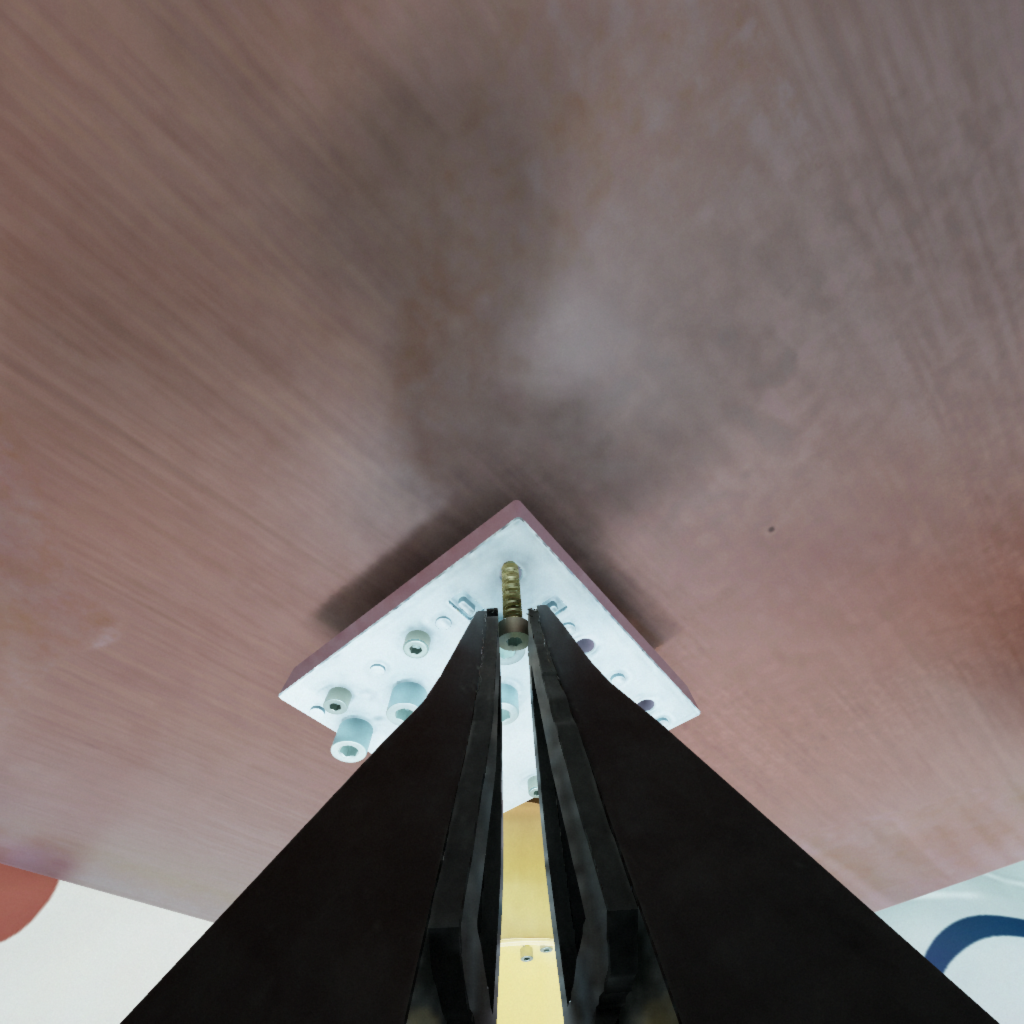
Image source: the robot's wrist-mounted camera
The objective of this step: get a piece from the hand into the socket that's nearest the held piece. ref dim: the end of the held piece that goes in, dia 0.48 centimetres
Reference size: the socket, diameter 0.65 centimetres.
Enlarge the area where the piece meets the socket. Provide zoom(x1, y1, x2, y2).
zoom(440, 510, 600, 670)
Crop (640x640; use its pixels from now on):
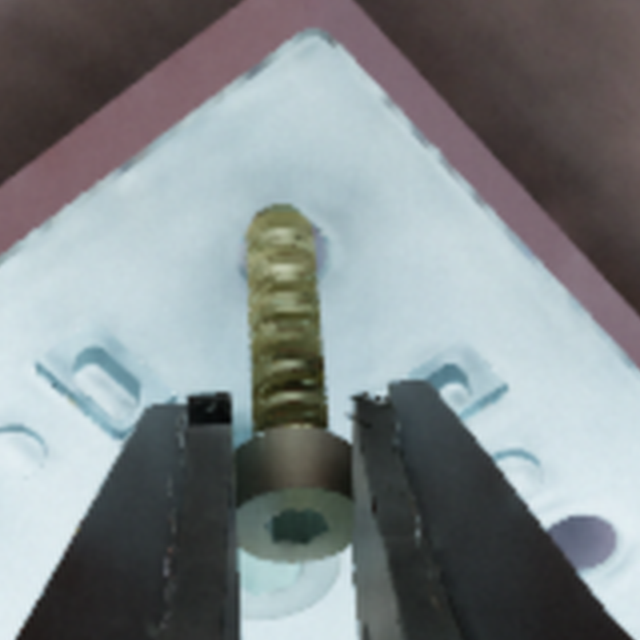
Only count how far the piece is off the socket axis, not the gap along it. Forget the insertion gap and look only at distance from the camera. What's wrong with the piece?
Too close to the camera.
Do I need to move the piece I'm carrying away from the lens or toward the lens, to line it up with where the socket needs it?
I need to move it away from the lens.
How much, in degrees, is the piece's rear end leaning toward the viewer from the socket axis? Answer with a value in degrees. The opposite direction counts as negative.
-13
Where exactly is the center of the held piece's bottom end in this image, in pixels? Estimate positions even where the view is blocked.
(278, 219)
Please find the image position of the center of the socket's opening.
(283, 255)
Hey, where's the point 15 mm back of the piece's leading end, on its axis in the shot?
(288, 394)
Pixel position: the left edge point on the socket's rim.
(240, 258)
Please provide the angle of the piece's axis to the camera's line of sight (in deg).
48°
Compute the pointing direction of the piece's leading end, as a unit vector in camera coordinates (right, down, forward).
[-0.05, -0.64, 0.77]
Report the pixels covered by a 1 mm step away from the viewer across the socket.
10.9
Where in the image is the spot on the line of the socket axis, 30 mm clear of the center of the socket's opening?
(302, 560)
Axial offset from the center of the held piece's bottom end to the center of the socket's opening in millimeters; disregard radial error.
4.0 mm
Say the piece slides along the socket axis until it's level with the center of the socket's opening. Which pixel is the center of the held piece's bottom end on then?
(276, 188)
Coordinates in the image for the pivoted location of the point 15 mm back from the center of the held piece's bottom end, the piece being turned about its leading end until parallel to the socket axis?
(285, 356)
